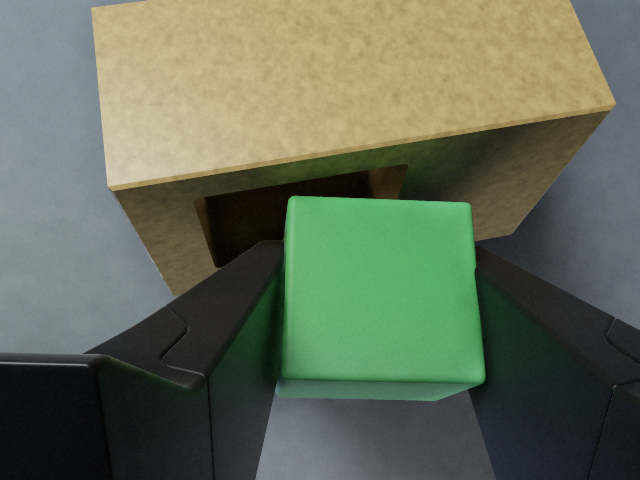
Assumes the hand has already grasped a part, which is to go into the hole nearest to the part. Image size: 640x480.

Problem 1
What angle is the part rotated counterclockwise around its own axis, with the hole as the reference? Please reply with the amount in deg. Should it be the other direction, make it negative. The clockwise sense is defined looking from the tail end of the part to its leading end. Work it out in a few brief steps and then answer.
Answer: Across its leading end, its midline runs from (287,216) to (448,224)
Matched to the hole, that would run from (287,218) to (449,222)
So it's rolled about 3° clockwise
Answer: -3
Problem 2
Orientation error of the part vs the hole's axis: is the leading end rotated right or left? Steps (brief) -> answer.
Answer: Leading end at (368,220)
20 mm back along its center line: (370,333)
If it were straight, that would be at (397,330)
The difference has a component of 26.7 px left
At about 6.11 px/mm, that's 26.7 / 6.11 = 4.4 mm
Its tail end leans asin(4.4 / 20) = 13° that way, so its leading end points right
Answer: Right
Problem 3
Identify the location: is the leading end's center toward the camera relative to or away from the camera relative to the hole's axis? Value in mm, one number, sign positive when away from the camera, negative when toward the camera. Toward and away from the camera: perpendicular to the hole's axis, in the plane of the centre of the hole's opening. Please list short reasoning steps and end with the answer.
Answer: Leading end at (368,220), hole at (301,221)
Gap along the axis ≈ 3.0 mm
Pushed straight in, it lands at (364,205)
Its miss has a component of 1.5 px toward the camera
Scale that way ≈ 2.26 px/mm
Offset = 1.5 / 2.26 = 0.7 mm
Answer: -0.7
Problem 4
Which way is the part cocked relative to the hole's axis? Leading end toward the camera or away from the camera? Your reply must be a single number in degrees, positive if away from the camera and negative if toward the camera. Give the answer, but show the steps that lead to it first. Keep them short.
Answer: If it were straight, the part would be seen about 68° from end-on
It's seen about 69° from end-on
Its tail end leans 69 - 68 = 1° away from the camera, so its leading end points toward the camera
Answer: -1
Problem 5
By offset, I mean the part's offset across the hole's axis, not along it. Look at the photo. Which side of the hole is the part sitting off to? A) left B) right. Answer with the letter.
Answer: B
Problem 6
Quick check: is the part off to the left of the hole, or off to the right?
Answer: It's off to the right.
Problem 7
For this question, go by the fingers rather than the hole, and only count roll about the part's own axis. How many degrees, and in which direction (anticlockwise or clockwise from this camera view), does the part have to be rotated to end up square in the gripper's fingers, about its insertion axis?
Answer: 5°, anticlockwise
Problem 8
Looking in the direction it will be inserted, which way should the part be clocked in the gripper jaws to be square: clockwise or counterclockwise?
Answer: Counterclockwise
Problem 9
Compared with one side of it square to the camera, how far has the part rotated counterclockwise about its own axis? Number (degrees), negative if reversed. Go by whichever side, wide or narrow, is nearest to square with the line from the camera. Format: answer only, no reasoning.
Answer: -10
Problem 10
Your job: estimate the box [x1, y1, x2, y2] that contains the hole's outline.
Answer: [192, 162, 409, 268]
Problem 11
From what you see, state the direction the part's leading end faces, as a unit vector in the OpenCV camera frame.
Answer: [0.01, -0.94, 0.34]
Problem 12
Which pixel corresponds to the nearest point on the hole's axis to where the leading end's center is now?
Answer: (305,237)
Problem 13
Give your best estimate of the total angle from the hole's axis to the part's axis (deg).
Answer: 13°
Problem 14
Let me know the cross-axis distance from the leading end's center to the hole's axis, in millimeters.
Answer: 11.6 mm
